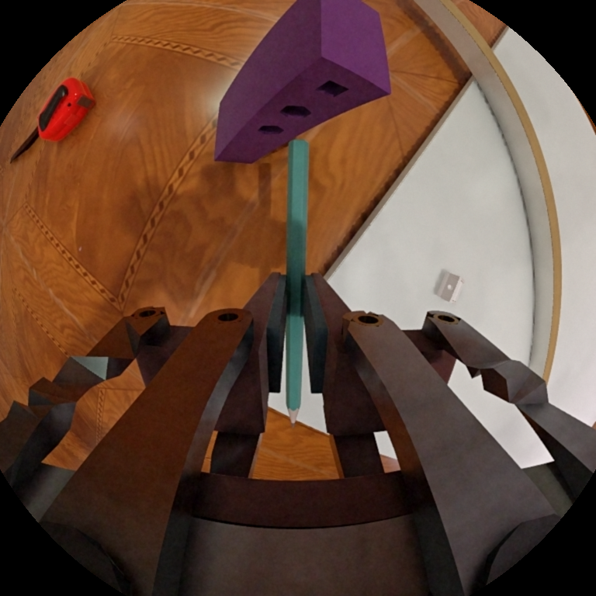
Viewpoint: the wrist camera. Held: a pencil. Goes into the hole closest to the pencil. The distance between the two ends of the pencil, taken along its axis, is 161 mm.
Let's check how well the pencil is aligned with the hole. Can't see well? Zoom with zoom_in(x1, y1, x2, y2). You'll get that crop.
zoom_in(250, 80, 380, 210)
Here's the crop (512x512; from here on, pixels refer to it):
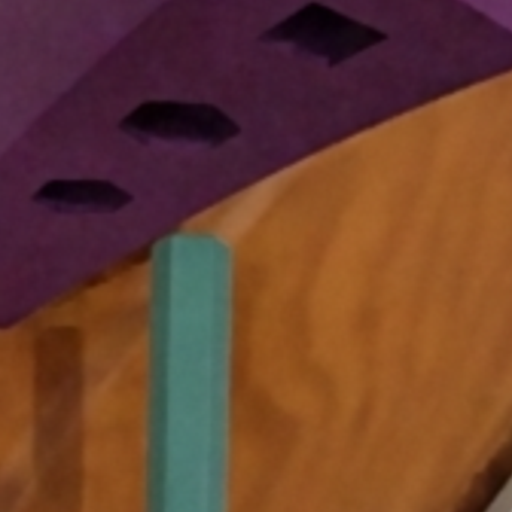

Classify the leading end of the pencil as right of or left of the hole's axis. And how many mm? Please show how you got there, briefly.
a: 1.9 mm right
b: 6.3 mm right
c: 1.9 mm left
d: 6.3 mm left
Leading end at [192, 243], hole at [179, 126]
Gap along the axis ≈ 12.5 mm
Pushed straight in, it lands at [195, 149]
Its miss has a component of 17.2 px right
Scale that way ≈ 9.09 px/mm
Offset = 17.2 / 9.09 = 1.9 mm
Answer: a

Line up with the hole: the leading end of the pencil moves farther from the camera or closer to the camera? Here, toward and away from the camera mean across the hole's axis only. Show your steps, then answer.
Leading end at [192, 243], hole at [179, 126]
Gap along the axis ≈ 12.5 mm
Pushed straight in, it lands at [195, 149]
Its miss has a component of 22.6 px farther from the camera
Scale that way ≈ 3.81 px/mm
Offset = 22.6 / 3.81 = 5.9 mm
Answer: closer
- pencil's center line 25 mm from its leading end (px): [187, 453]
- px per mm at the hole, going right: 9.3
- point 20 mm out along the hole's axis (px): [172, 287]
